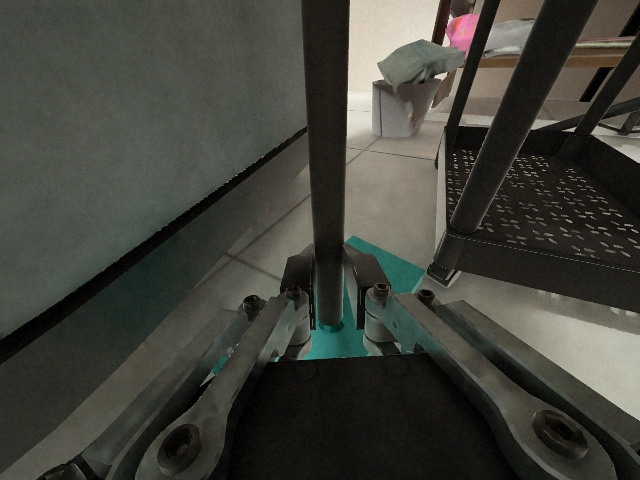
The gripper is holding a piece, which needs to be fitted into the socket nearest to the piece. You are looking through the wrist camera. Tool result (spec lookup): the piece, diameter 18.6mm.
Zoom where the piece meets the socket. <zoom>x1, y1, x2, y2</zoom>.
<zoom>280, 220, 420, 360</zoom>
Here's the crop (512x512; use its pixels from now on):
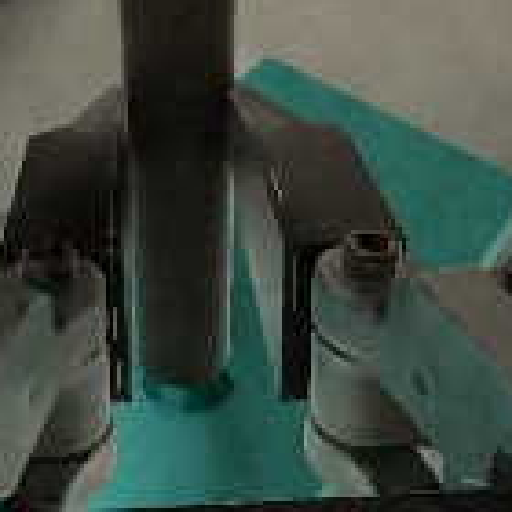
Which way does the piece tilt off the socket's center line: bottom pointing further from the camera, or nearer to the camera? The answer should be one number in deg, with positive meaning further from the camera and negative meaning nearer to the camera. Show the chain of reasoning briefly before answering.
If it were straight, the piece would be seen about 30° from end-on
It's seen about 43° from end-on
Its back end leans 43 - 30 = 13° further from the camera, so its bottom points nearer to the camera
Answer: -13
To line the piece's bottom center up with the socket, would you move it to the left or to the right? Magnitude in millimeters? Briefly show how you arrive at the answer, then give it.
Bottom at (181, 350), socket at (186, 363)
Gap along the axis ≈ 12.5 mm
Pushed straight in, it lands at (182, 382)
Its miss has a component of 4.6 px to the left
Scale that way ≈ 4.73 px/mm
Offset = 4.6 / 4.73 = 1.0 mm
Answer: 1.0 mm right
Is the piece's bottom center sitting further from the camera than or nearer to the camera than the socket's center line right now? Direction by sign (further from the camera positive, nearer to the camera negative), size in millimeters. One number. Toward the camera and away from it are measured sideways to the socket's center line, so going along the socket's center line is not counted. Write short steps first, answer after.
Bottom at (181, 350), socket at (186, 363)
Gap along the axis ≈ 12.5 mm
Pushed straight in, it lands at (182, 382)
Its miss has a component of 19.2 px nearer to the camera
Scale that way ≈ 4.41 px/mm
Offset = 19.2 / 4.41 = 4.4 mm
Answer: -4.4
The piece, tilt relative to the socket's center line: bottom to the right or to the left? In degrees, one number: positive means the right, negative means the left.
0
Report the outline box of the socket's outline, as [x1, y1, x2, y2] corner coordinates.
[134, 316, 239, 414]
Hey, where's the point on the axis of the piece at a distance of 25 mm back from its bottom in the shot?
(180, 252)
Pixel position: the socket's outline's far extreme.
(185, 316)
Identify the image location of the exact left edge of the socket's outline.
(134, 363)
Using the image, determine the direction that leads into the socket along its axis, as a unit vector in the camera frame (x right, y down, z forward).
[0.04, 0.76, 0.65]
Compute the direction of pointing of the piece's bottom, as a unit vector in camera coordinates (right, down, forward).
[0.03, 0.89, 0.46]
